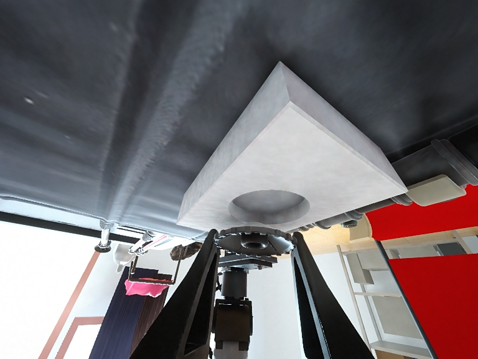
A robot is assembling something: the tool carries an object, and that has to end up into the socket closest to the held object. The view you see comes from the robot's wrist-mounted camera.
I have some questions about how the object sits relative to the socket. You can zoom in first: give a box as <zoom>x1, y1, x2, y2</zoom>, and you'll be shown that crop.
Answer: <zoom>190, 140, 350, 300</zoom>
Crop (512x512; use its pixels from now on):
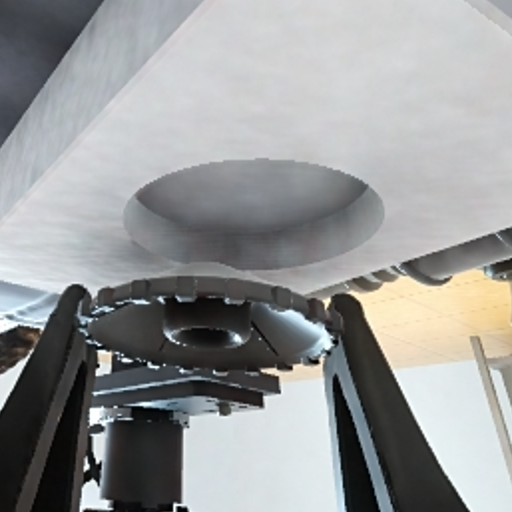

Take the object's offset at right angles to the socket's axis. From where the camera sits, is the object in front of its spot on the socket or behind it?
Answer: behind

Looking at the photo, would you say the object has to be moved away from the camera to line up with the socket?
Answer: No

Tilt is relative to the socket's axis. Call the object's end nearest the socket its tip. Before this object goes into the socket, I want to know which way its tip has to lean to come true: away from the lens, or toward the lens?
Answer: Toward the lens

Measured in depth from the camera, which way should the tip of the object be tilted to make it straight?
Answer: Toward the camera

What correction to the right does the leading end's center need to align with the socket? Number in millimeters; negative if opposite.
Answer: 8.6

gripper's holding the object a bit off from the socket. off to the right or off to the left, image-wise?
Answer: to the left

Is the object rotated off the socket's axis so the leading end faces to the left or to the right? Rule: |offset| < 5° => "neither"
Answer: neither

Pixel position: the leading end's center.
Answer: (207, 271)

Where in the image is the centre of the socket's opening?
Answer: (248, 226)

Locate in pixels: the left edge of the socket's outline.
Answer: (124, 227)

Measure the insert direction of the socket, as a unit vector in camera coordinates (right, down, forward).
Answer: [0.05, -0.81, 0.58]

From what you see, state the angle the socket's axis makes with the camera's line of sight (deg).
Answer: 66

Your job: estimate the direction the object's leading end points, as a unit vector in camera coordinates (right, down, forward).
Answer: [0.07, -0.79, 0.61]

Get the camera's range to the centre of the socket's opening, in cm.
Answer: 9.8 cm

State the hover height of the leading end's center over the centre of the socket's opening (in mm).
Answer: 1.2

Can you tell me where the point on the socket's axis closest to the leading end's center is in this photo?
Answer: (249, 232)

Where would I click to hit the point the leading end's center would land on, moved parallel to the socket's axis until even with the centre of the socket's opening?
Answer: (207, 266)
